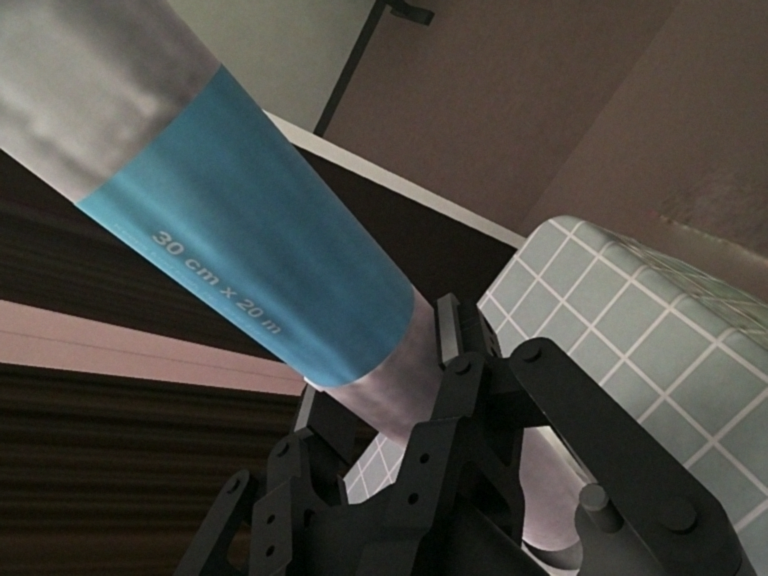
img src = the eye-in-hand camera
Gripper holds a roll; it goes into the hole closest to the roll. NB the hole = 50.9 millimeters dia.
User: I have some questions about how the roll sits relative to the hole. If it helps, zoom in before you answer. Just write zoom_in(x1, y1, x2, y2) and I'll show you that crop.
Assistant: zoom_in(408, 216, 768, 576)
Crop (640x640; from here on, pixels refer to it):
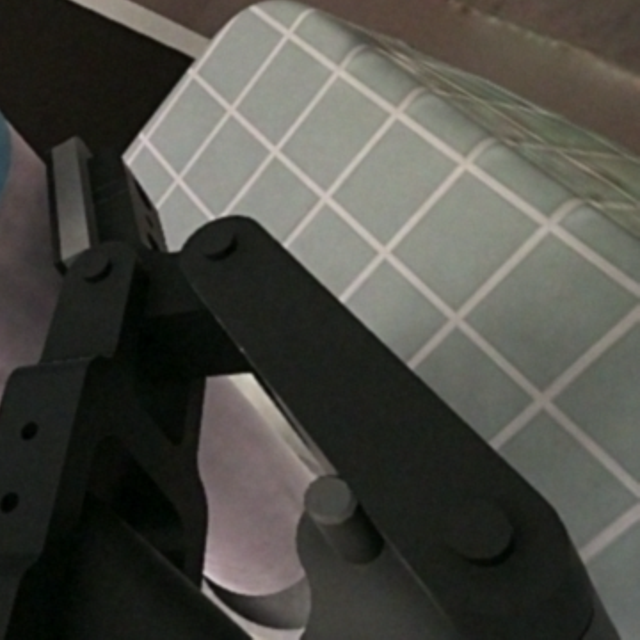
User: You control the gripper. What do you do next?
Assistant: Swing the roll's rear end 15 degrees to the right and 7 degrees toward the bottom of the picture, pivoting on its leading end. Shift the roll 4.5 mm to the right and 3.8 mm toward the bottom of the picture. Then guide it straight in.
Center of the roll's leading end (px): (251, 515)
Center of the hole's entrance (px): (271, 538)
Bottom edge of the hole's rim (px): (290, 630)
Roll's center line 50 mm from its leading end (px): (187, 456)
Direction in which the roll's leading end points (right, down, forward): [0.56, 0.60, 0.58]
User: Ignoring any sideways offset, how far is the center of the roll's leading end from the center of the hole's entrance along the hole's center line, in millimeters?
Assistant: Unclear when looking along the axis: about 6 to 38 mm. A side view would settle it.
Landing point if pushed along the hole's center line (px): (254, 526)
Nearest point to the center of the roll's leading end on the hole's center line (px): (269, 527)
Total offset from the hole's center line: 5.9 mm
